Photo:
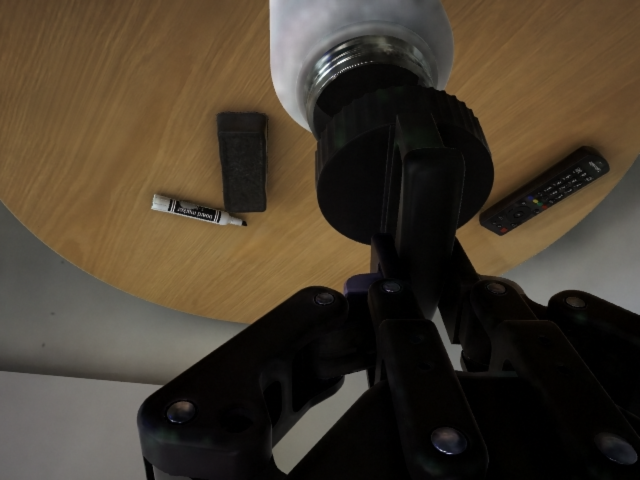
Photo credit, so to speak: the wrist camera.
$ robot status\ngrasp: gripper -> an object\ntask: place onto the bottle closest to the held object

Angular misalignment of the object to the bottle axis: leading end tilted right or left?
Right

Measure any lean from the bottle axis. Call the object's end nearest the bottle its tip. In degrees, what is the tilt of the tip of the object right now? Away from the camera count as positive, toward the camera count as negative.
+4.3°

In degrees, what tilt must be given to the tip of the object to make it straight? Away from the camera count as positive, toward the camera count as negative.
-4.3°

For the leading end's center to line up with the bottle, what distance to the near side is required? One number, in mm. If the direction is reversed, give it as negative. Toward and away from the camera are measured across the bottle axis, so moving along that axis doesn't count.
-0.2

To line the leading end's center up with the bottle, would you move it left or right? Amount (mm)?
6.9 mm left

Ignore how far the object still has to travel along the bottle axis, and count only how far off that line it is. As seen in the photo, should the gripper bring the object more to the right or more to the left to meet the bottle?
It should bring it more to the left.
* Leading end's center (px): (397, 157)
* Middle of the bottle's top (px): (371, 116)
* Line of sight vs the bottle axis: 40.3°
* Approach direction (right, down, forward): [-0.07, -0.80, 0.59]
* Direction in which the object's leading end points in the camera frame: [-0.01, -0.77, 0.64]
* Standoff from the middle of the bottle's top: 29.0 mm
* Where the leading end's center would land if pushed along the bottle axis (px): (386, 112)
